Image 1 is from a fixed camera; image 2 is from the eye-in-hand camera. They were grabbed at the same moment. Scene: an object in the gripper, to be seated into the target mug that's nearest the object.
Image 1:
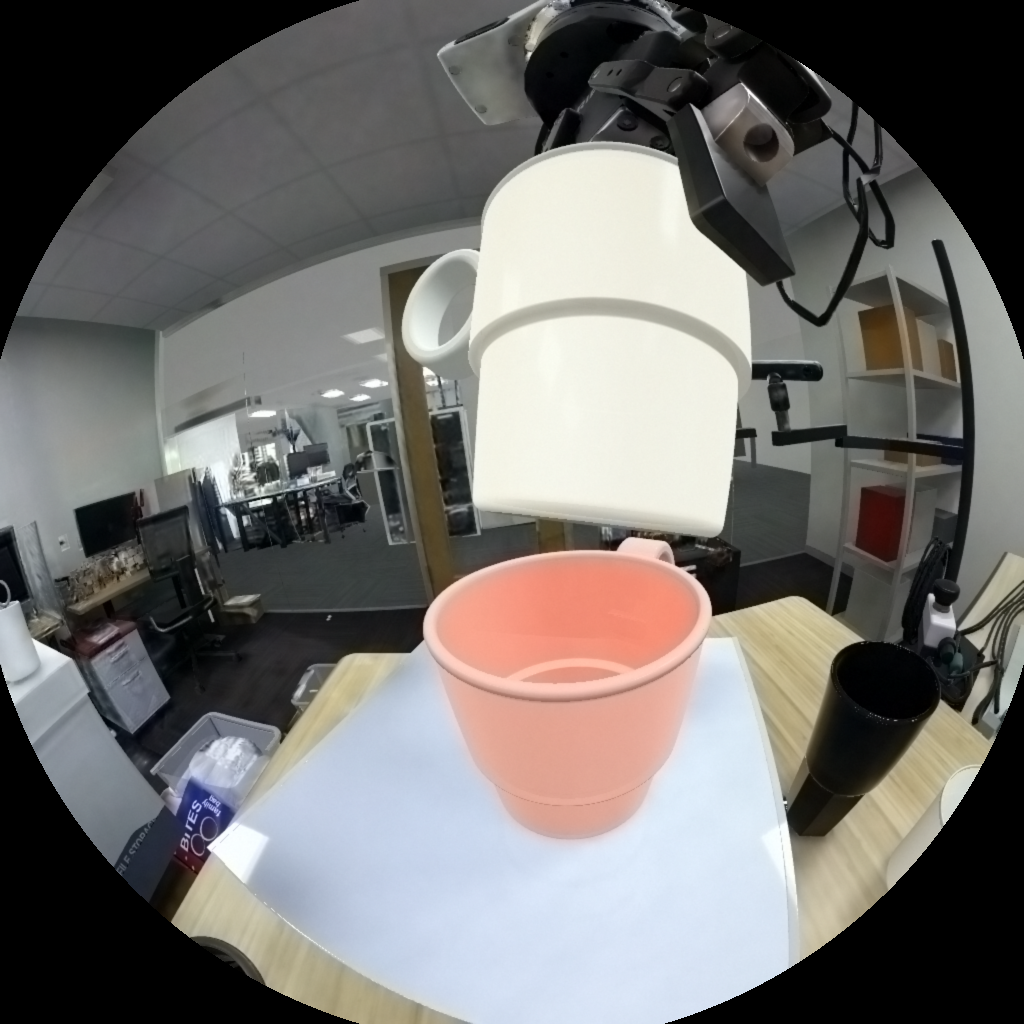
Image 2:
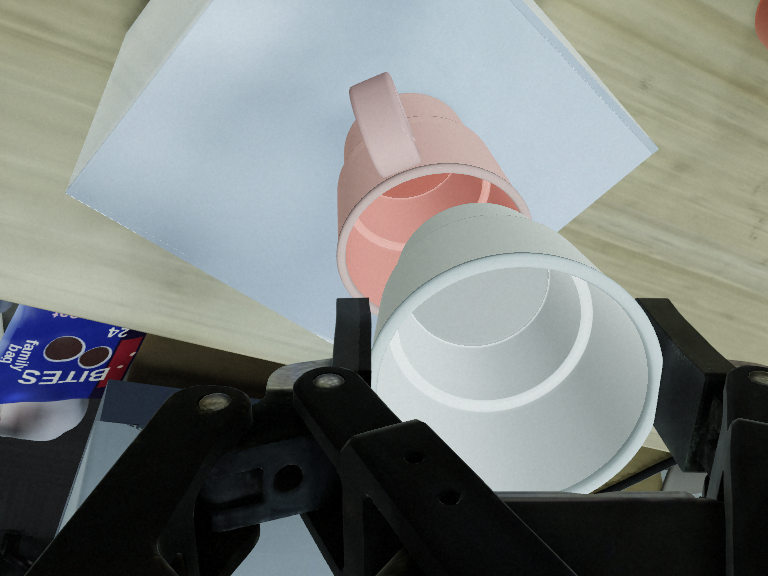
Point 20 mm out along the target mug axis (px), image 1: [558, 507]
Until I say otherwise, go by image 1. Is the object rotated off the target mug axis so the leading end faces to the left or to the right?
Left
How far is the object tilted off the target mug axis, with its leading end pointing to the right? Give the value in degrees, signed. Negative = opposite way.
-11
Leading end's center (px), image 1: [596, 524]
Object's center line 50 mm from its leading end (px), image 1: [612, 296]
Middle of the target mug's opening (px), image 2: [436, 253]
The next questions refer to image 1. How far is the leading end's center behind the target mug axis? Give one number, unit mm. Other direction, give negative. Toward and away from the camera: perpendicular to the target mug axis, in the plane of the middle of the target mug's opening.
-5.1
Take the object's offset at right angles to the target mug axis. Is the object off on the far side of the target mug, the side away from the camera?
No
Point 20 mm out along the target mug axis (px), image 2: [448, 295]
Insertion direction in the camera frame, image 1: [0.11, 0.97, 0.22]
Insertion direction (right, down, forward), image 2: [-0.13, -0.64, 0.76]
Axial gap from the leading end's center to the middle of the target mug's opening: 17.3 mm
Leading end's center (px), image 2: [475, 278]
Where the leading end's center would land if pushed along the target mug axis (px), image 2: [462, 243]
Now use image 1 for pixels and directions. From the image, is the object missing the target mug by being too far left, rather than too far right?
No
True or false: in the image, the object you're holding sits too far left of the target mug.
False
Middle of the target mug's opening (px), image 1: [565, 597]
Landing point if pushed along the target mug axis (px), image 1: [599, 606]
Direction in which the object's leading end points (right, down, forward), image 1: [-0.12, 0.99, -0.02]
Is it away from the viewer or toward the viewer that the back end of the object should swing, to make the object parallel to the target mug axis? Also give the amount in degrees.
Toward, 16°
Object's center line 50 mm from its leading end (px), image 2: [501, 359]
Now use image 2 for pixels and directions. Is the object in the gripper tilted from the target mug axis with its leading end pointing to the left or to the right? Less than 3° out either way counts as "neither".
neither
